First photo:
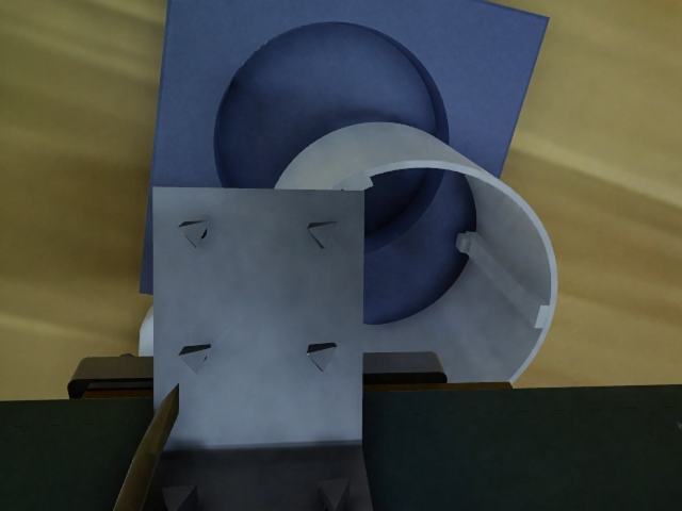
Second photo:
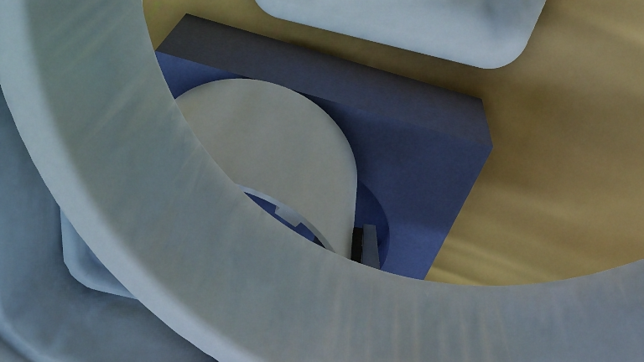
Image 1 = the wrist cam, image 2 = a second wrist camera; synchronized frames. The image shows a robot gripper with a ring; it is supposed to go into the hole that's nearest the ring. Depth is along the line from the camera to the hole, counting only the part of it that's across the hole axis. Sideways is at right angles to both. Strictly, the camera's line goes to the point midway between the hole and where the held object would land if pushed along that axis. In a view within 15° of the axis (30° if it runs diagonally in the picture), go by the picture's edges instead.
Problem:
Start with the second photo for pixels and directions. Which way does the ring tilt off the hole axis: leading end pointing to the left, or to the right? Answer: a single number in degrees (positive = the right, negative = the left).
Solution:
-1
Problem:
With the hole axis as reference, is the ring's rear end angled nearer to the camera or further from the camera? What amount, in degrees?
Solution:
1° nearer
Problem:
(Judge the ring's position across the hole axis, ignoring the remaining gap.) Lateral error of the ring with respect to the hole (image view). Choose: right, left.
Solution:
Left
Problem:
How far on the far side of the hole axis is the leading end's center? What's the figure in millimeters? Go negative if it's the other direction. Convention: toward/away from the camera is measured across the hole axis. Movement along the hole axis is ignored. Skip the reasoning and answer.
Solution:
-27
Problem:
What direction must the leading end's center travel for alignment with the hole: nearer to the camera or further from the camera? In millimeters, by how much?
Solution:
27 mm further
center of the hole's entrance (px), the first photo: (334, 149)
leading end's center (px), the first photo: (374, 233)
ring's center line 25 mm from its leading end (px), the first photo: (386, 258)
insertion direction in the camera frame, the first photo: [-0.12, -0.35, 0.93]
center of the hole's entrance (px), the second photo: (289, 235)
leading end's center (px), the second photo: (251, 175)
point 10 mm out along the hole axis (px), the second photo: (285, 251)
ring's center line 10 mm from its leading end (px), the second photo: (246, 190)
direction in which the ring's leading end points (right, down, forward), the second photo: [0.09, -0.56, 0.82]
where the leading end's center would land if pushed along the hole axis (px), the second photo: (252, 172)
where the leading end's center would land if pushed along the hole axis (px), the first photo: (373, 231)
